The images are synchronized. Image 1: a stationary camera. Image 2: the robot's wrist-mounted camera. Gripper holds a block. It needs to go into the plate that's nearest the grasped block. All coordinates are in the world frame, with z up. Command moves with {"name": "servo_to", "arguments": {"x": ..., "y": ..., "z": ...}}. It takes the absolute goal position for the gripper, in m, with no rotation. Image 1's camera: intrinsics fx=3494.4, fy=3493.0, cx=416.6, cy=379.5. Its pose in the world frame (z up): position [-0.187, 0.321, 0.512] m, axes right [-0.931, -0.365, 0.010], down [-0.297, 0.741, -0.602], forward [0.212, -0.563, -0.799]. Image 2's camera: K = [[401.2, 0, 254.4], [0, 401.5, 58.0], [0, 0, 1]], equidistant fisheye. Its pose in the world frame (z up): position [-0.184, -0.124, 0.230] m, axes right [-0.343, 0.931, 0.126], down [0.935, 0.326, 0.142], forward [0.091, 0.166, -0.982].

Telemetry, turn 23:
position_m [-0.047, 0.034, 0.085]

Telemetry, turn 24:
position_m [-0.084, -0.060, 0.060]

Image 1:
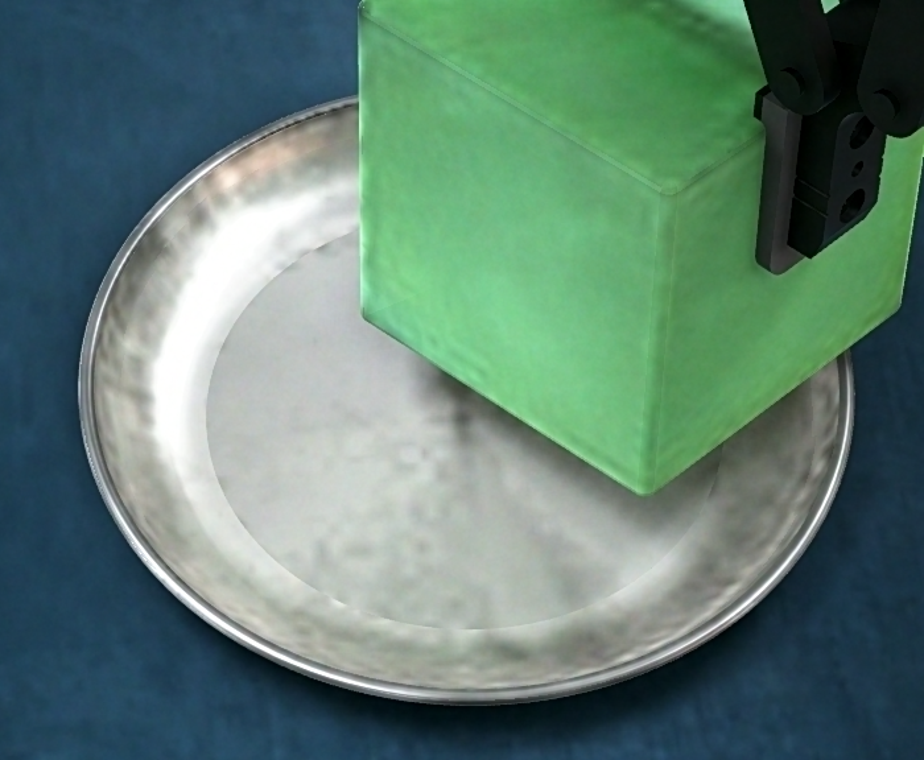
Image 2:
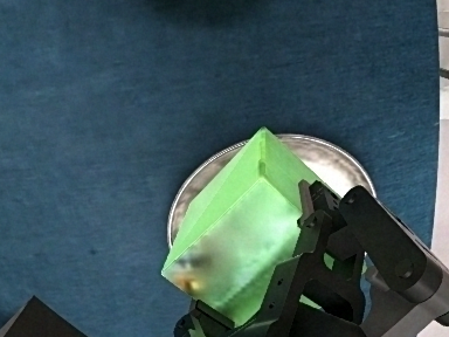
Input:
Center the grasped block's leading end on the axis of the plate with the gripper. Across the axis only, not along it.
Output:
{"name": "servo_to", "arguments": {"x": -0.060, "y": -0.042, "z": 0.060}}
